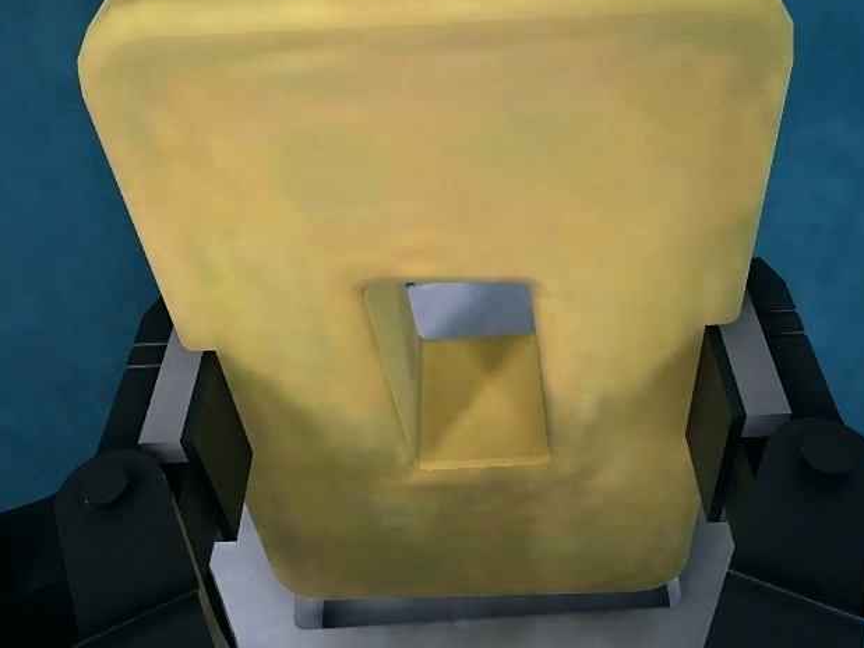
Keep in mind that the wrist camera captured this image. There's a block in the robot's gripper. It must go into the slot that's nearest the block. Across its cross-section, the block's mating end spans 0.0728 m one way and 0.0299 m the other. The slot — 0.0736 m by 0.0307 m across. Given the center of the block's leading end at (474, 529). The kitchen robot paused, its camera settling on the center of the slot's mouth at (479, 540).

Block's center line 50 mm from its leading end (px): (466, 352)
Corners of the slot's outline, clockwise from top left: (303, 483), (656, 454), (683, 606), (292, 630)
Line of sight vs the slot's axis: 22°
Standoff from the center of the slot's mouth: 6 mm
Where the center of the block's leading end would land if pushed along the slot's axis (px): (477, 540)
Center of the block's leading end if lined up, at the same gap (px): (475, 529)
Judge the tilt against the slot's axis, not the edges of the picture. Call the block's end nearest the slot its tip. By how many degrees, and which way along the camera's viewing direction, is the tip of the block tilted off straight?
8° toward the camera
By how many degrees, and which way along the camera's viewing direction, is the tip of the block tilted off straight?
8° toward the camera
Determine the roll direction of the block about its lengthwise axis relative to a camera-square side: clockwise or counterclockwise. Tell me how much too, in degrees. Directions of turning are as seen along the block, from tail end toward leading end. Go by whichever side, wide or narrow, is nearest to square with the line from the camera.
Clockwise, 1°
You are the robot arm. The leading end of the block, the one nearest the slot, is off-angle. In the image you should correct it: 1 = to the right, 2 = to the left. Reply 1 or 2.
1
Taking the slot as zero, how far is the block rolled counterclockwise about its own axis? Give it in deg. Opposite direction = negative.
0
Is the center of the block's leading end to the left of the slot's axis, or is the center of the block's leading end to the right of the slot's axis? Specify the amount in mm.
0 mm
